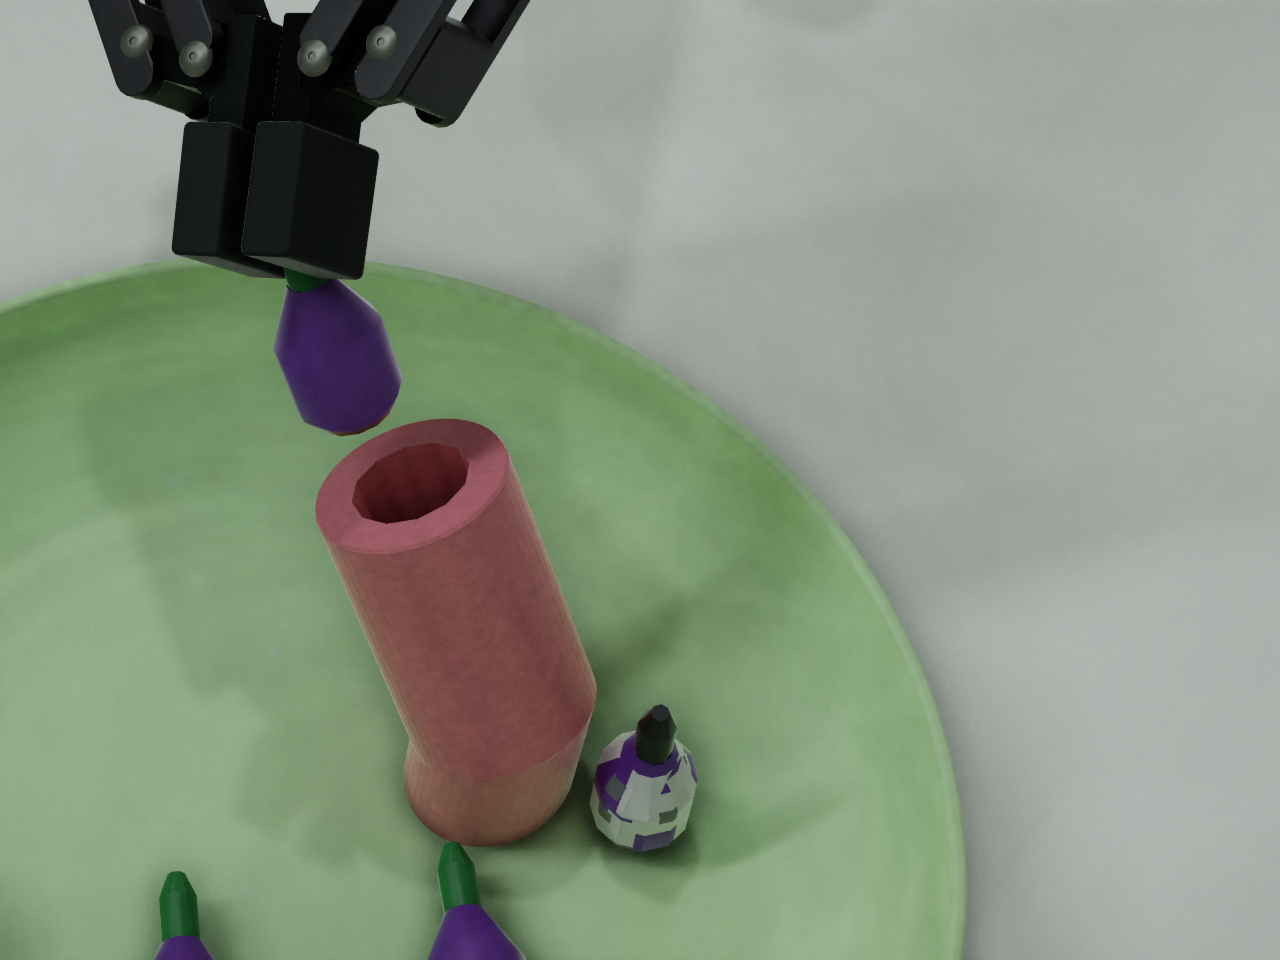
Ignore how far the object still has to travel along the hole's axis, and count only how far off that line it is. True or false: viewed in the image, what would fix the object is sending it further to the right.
True
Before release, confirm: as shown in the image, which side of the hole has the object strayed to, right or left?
Left
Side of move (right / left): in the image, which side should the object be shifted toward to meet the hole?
Right
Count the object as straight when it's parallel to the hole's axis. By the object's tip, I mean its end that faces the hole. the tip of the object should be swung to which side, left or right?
right
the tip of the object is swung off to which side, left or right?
left
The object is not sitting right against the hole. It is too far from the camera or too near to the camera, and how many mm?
Too far from the camera, by 2 mm.
